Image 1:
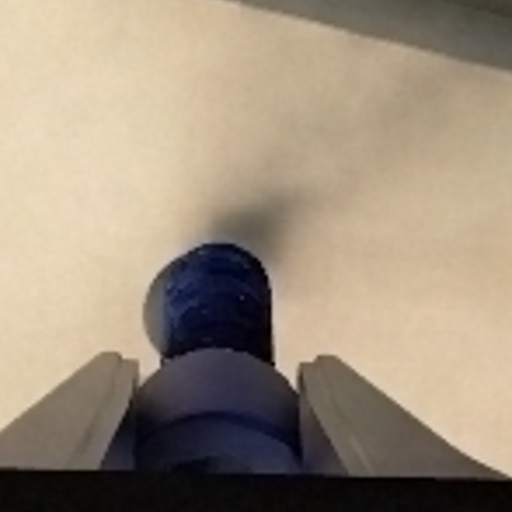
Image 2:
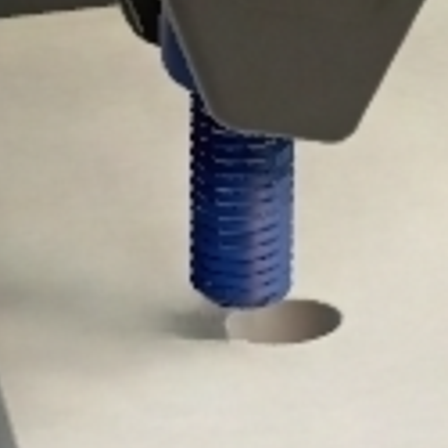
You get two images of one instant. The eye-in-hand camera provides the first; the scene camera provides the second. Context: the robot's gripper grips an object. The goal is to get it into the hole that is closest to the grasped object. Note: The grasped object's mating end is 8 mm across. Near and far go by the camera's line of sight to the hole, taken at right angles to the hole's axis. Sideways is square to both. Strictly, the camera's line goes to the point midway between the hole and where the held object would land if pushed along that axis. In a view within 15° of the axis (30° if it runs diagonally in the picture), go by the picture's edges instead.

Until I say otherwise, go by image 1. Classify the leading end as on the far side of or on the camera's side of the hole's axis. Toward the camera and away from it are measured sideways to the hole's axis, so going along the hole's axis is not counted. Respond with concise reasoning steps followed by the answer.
Image 1: leading end at (217,291), hole at (203,309)
Image 2: leading end at (240,283), hole at (283,320)
Let g be the gap along the axis, d the offset away from image 1's camera, and s the offset to the right in image 1
s ≈ 1.5 mm
In image 1 it looks -0.7 mm out along the axis: 0.49 g + 0.87 d - 0.01 s = -0.7
In image 2 it looks 3.1 mm out along the axis: 0.92 g + 0.27 d + 0.27 s = 3.1
Solving: g = 3.8 mm, d = -2.9 mm
So: Camera's side
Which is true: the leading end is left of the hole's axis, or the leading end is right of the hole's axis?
Right
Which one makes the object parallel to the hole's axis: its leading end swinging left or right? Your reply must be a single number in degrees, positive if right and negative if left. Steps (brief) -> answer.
Leading end at (217,291)
20 mm back along its center line: (217,439)
If it were straight, that would be at (278,441)
The difference has a component of 56.0 px left
At about 15.39 px/mm, that's 56.0 / 15.39 = 3.6 mm
Its back end leans asin(3.6 / 20) = 10° that way, so its leading end points right
So: -10
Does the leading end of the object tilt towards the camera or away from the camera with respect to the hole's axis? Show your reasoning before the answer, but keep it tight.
Leading end at (217,291)
20 mm back along its center line: (217,439)
If it were straight, that would be at (278,441)
The difference has a component of 24.8 px towards the camera
At about 14.35 px/mm, that's 24.8 / 14.35 = 1.7 mm
Its back end leans asin(1.7 / 20) = 5° that way, so its leading end points away from the camera
So: Away
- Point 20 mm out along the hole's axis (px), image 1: (260,457)
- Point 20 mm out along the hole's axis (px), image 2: (266,80)
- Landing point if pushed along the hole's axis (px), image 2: (244,328)
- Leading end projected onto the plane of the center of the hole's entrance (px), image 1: (207,266)
